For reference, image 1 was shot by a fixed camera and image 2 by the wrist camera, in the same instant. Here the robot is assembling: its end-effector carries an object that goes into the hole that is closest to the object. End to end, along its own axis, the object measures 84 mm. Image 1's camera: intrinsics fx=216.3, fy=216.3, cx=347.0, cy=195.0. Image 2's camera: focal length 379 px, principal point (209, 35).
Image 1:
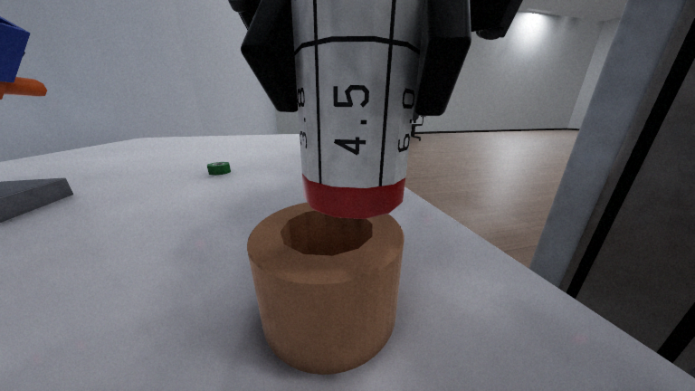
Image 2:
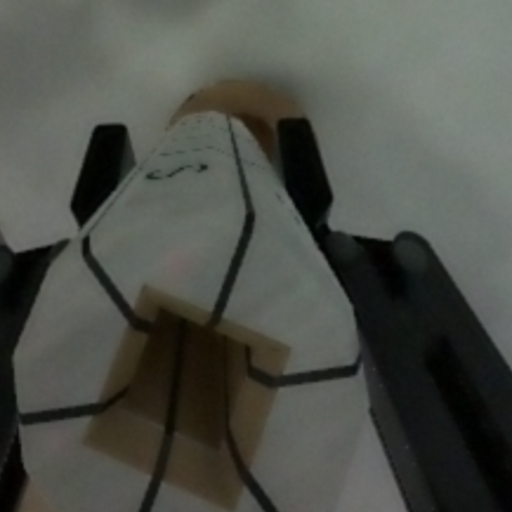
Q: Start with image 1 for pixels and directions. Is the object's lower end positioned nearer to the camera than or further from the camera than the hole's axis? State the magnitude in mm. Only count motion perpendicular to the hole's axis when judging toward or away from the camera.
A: Nearer, 7.3 mm
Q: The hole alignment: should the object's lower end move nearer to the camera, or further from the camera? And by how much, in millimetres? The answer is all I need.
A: Further, 7.3 mm
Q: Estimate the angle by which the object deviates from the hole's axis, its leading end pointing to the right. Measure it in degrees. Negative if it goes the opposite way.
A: -1.0
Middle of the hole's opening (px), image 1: (327, 227)
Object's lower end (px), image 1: (352, 198)
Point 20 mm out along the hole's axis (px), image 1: (325, 176)
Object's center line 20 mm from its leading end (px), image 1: (354, 134)
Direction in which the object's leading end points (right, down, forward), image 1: [-0.02, 0.93, 0.36]
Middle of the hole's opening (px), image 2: (240, 162)
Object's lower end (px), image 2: (208, 159)
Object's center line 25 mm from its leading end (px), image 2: (206, 183)
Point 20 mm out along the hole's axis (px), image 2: (245, 179)
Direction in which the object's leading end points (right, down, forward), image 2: [0.02, 0.09, 1.00]
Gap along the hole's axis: 14.5 mm
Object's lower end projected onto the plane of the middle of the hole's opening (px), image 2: (208, 149)
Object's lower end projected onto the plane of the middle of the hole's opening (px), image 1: (352, 237)
